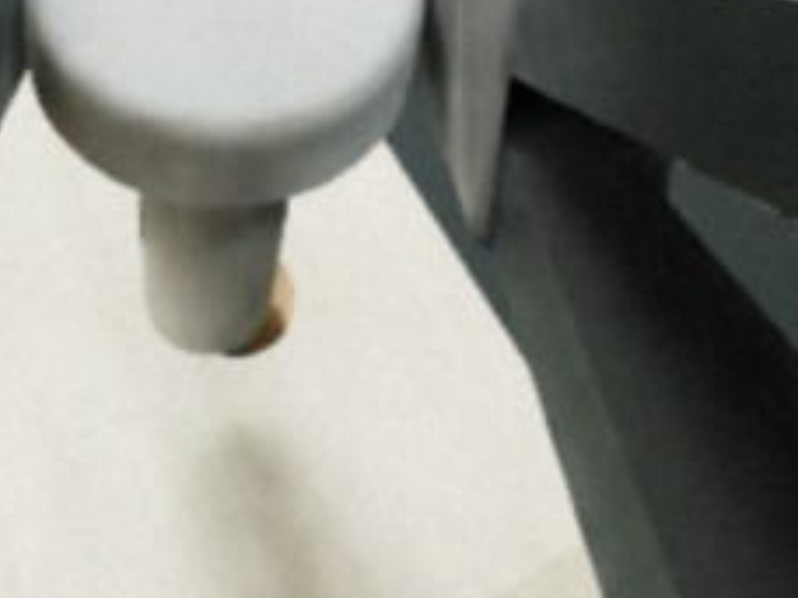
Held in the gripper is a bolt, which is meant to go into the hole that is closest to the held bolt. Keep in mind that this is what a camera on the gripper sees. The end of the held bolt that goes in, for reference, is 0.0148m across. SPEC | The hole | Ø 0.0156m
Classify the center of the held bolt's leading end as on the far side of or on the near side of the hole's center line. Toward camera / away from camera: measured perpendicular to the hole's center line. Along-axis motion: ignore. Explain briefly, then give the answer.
Leading end at (208, 293), hole at (235, 297)
Gap along the axis ≈ 21.0 mm
Pushed straight in, it lands at (200, 376)
Its miss has a component of 82.1 px to the near side
Scale that way ≈ 7.82 px/mm
Offset = 82.1 / 7.82 = 10.5 mm
=> Near side
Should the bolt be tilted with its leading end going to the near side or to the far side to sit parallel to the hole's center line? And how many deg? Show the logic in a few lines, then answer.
If it were straight, the bolt would be seen about 27° from end-on
It's seen about 28° from end-on
Its upper end leans 28 - 27 = 1° to the far side, so its leading end points to the near side
=> Far side, 1°
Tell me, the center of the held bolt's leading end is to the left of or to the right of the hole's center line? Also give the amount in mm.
Left, 3.4 mm
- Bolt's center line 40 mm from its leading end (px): (221, 71)
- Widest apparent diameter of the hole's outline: 119 px
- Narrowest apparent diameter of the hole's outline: 115 px
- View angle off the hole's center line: 27°
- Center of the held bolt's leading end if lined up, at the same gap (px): (246, 211)
